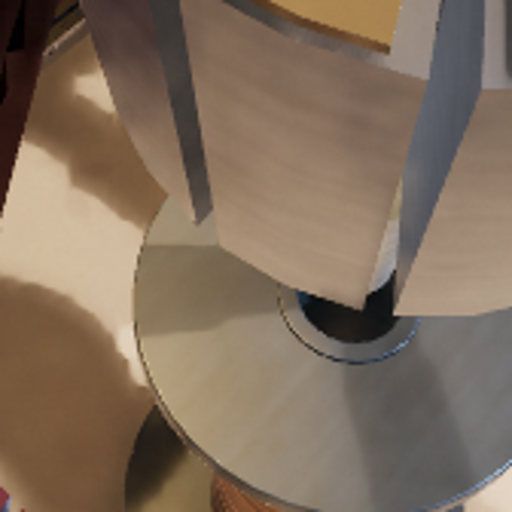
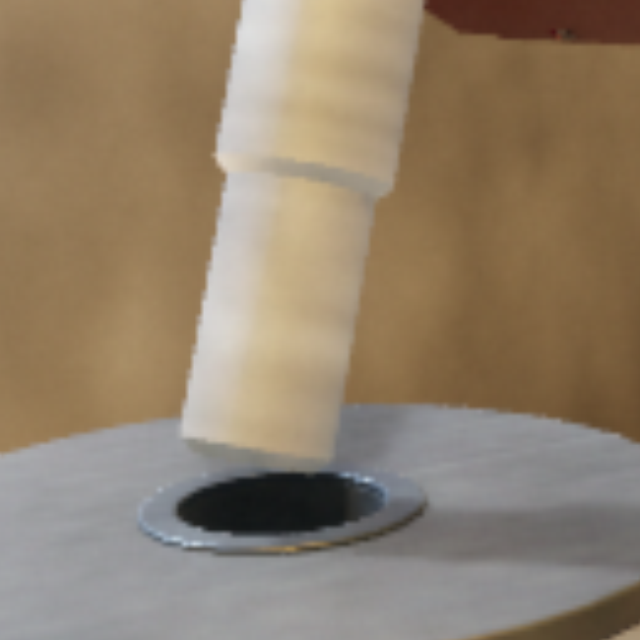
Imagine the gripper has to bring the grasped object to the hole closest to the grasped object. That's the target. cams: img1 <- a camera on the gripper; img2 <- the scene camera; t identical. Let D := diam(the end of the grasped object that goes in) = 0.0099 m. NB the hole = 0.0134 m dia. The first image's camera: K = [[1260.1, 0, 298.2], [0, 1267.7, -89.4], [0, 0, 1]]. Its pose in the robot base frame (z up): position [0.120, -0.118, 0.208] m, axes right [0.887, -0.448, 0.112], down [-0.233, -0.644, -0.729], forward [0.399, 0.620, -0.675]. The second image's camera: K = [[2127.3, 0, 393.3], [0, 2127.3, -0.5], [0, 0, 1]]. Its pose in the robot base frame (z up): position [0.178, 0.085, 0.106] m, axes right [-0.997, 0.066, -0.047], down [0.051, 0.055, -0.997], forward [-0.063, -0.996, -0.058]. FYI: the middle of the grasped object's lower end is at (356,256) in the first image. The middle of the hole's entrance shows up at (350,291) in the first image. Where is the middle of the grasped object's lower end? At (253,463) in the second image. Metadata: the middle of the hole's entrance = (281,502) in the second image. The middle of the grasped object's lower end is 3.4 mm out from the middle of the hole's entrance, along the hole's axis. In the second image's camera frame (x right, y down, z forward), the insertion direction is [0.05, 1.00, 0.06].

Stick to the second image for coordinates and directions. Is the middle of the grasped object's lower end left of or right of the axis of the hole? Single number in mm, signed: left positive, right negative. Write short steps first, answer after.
Leading end at (253,463), hole at (281,502)
Gap along the axis ≈ 3.4 mm
Pushed straight in, it lands at (256,515)
Its miss has a component of 26.4 px left
Scale that way ≈ 15.48 px/mm
Offset = 26.4 / 15.48 = 1.7 mm
=> 1.7
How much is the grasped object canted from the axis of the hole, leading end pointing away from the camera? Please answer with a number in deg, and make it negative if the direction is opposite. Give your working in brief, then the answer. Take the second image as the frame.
If it were straight, the grasped object would be seen about 75° from end-on
It's seen about 89° from end-on
Its tail end leans 89 - 75 = 14° away from the camera, so its leading end points toward the camera
=> -14
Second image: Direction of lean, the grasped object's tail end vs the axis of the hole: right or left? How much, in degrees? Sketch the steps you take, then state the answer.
Leading end at (253,463)
20 mm back along its center line: (307,157)
If it were straight, that would be at (237,153)
The difference has a component of 70.4 px right
At about 15.48 px/mm, that's 70.4 / 15.48 = 4.5 mm
Its tail end leans asin(4.5 / 20) = 13° that way, so its leading end points left
=> right, 13 degrees
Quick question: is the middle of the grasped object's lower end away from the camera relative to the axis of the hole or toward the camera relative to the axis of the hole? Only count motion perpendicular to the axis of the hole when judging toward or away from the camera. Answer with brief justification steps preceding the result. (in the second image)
The second image: leading end at (253,463), hole at (281,502)
The first image: leading end at (356,256), hole at (350,291)
Let g be the gap along the axis, d the offset away from the second image's camera, and s the offset to the right in the second image
s ≈ -1.7 mm
In the second image it looks 2.5 mm out along the axis: 0.96 g + 0.28 d = 2.5
In the first image it looks 4.4 mm out along the axis: 0.52 g - 0.63 d - 0.57 s = 4.4
Solving: g = 3.4 mm, d = -2.7 mm
=> toward
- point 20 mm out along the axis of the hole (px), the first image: (374,201)
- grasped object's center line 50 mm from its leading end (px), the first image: (385,125)
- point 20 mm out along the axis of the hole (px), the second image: (266,198)
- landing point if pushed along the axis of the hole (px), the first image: (352,270)
